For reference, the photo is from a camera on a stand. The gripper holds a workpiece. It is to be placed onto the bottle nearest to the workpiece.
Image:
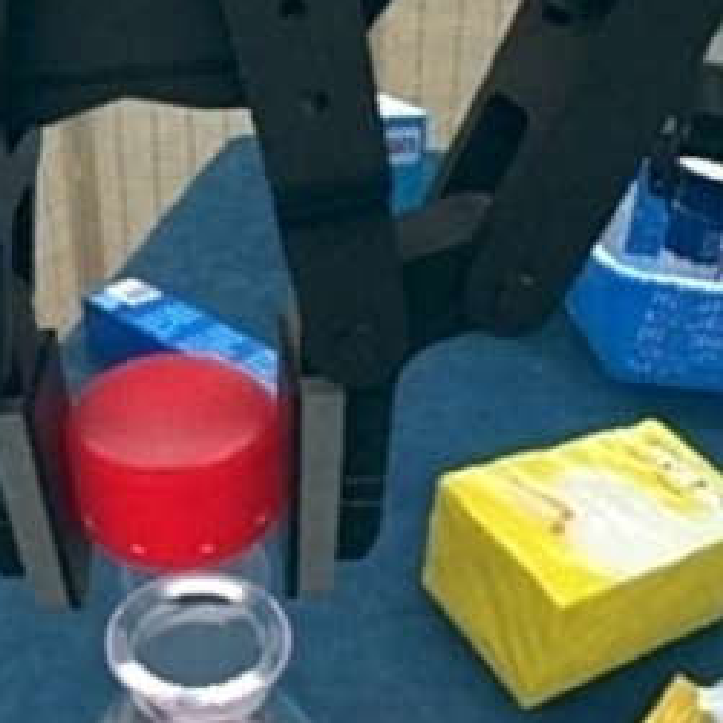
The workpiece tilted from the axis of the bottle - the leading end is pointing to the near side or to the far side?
far side
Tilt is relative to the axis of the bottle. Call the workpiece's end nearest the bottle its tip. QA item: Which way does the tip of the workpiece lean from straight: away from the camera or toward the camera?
The tip leans 4.2° away from the camera.
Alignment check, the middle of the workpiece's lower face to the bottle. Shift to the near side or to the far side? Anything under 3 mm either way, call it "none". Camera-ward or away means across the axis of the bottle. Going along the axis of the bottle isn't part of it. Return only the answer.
none
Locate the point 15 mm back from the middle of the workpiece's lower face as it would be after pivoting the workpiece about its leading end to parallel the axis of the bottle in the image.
(174, 413)
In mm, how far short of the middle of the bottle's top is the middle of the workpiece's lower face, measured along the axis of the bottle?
16.4 mm
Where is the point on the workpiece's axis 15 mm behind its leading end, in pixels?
(172, 418)
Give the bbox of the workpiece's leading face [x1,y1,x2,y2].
[79, 433, 280, 571]
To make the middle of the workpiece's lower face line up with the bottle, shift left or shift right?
right
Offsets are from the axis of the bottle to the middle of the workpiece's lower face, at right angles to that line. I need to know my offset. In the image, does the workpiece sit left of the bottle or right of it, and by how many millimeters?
Left of it, 1.9 mm
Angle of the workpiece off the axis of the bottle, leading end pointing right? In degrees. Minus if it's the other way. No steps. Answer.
1.4
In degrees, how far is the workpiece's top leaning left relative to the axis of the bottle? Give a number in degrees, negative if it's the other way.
1.4
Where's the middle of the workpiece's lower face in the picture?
(179, 496)
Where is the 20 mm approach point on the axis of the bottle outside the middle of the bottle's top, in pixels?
(191, 471)
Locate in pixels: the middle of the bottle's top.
(195, 568)
